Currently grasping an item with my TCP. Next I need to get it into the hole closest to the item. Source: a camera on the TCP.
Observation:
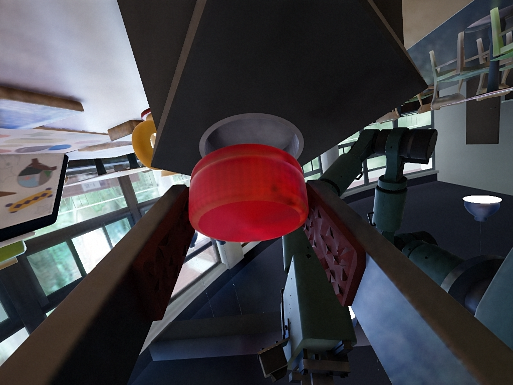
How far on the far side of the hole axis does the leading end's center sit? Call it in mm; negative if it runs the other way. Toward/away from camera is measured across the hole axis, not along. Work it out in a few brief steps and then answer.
Leading end at x=247, y=183, hole at x=252, y=152
Gap along the axis ≈ 19.6 mm
Pushed straight in, it lands at x=245, y=141
Its miss has a component of 11.6 px closer to the camera
Scale that way ≈ 1.4 px/mm
Offset = 11.6 / 1.4 = 8.3 mm
Answer: -8.3
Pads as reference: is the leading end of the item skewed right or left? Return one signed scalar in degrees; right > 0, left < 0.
0
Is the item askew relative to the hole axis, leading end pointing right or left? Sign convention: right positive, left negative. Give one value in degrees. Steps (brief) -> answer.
Leading end at x=247, y=183
10 mm back along its center line: x=249, y=206
If it were straight, that would be at x=249, y=208
The difference has a component of 0.2 px right
At about 2.81 px/mm, that's 0.2 / 2.81 = 0.1 mm
Its rear end leans asin(0.1 / 10) = 1° that way, so its leading end points left
Answer: -1
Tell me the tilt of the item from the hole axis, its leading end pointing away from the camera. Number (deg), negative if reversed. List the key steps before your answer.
If it were straight, the item would be seen about 64° from end-on
It's seen about 55° from end-on
Its rear end leans 64 - 55 = 9° closer to the camera, so its leading end points farther from the camera
Answer: +9
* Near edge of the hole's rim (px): x=250, y=117
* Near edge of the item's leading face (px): x=244, y=142
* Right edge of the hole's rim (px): x=298, y=150
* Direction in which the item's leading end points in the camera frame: [-0.07, -0.84, 0.53]
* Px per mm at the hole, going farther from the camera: 1.3
